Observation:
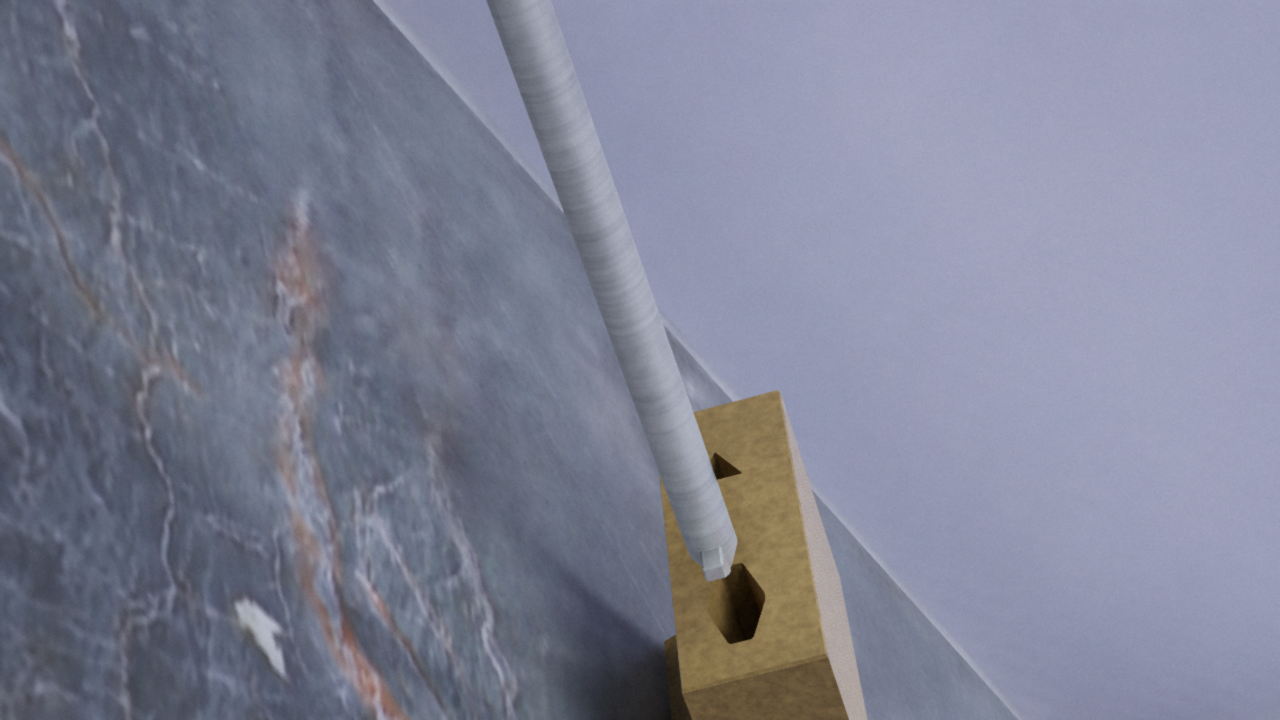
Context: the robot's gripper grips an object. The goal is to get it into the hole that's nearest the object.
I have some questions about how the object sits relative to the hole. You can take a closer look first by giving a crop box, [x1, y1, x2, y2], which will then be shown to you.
[470, 250, 900, 680]
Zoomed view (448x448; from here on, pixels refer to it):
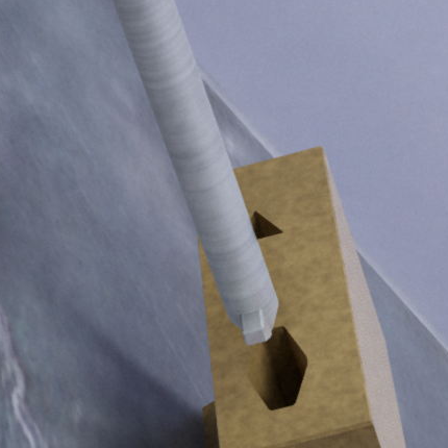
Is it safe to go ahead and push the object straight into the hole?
Yes. It's lined up and straight, so guide it straight in.
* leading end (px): (260, 329)
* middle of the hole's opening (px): (276, 367)
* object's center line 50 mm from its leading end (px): (156, 36)
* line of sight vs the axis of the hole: 46.9 degrees
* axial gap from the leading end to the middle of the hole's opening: 7.3 mm
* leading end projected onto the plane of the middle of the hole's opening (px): (274, 367)
